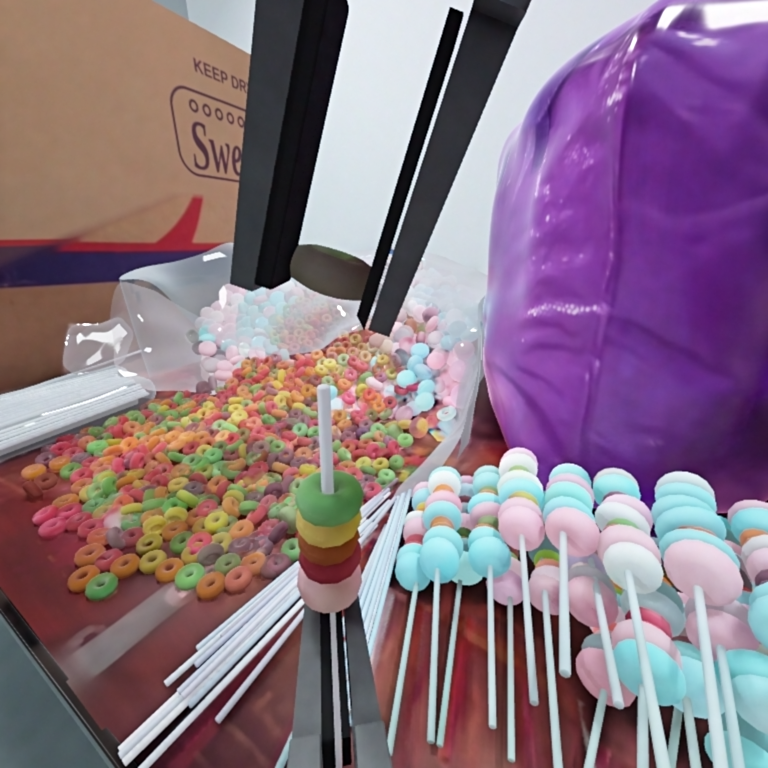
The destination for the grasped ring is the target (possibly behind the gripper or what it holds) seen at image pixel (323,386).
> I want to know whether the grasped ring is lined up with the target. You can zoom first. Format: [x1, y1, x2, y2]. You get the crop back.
[240, 210, 450, 420]
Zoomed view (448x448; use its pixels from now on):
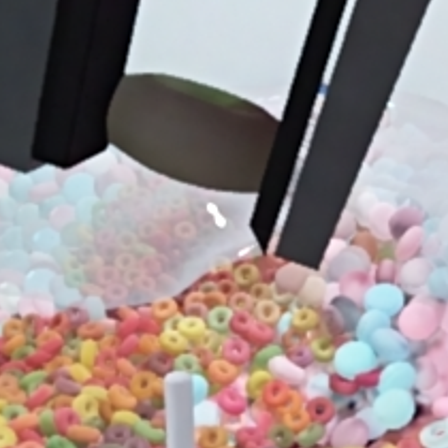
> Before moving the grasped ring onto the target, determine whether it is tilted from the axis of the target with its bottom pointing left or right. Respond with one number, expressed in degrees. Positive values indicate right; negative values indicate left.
-17
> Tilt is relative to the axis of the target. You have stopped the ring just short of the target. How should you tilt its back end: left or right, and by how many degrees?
Left, 17°
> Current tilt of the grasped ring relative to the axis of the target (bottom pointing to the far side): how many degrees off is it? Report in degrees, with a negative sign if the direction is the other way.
5
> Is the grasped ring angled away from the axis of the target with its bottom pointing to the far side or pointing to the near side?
far side
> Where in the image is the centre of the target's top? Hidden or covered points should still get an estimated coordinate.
(178, 376)
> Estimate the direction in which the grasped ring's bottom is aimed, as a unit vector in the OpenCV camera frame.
[-0.31, 0.86, 0.40]
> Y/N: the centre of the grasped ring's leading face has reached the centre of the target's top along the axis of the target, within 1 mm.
no
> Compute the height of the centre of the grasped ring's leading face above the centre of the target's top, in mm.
22.3 mm
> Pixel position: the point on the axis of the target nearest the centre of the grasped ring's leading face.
(167, 170)
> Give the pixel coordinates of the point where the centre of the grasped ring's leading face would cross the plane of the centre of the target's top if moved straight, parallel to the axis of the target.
(198, 375)
